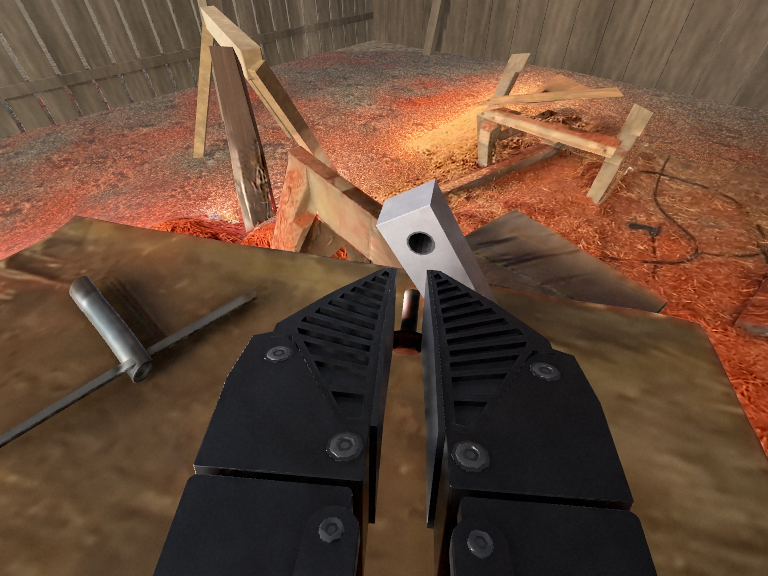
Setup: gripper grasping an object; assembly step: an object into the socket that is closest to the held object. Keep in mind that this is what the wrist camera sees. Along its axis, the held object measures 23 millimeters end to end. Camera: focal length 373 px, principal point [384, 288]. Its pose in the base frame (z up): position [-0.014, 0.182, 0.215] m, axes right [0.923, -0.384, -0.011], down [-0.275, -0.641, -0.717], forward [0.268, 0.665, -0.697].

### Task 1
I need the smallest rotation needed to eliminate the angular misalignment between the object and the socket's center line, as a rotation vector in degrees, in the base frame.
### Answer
[-16, 11, -4]

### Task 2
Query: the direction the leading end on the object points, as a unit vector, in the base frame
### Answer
[0.46, 0.82, 0.34]

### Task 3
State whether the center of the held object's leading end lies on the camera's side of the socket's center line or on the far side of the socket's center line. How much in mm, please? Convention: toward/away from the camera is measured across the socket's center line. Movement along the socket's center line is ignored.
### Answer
8 mm to the far side

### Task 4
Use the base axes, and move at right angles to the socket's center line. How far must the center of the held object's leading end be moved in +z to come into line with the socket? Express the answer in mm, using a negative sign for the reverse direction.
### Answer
8

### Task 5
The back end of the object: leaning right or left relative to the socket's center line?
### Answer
Right

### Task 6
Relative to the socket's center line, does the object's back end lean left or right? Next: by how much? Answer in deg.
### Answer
6° right

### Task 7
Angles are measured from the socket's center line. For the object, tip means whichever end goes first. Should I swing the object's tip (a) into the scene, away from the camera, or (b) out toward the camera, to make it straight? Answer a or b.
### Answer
a

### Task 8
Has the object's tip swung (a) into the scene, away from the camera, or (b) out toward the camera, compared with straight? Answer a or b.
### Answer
b
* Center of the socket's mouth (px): [420, 243]
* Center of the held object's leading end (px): [412, 291]
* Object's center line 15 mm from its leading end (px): [409, 331]
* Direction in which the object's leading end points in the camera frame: [0.11, -0.89, 0.43]
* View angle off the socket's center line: 38°
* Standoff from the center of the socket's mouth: 18 mm
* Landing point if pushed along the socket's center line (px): [418, 260]
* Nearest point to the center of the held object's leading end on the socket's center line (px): [414, 274]
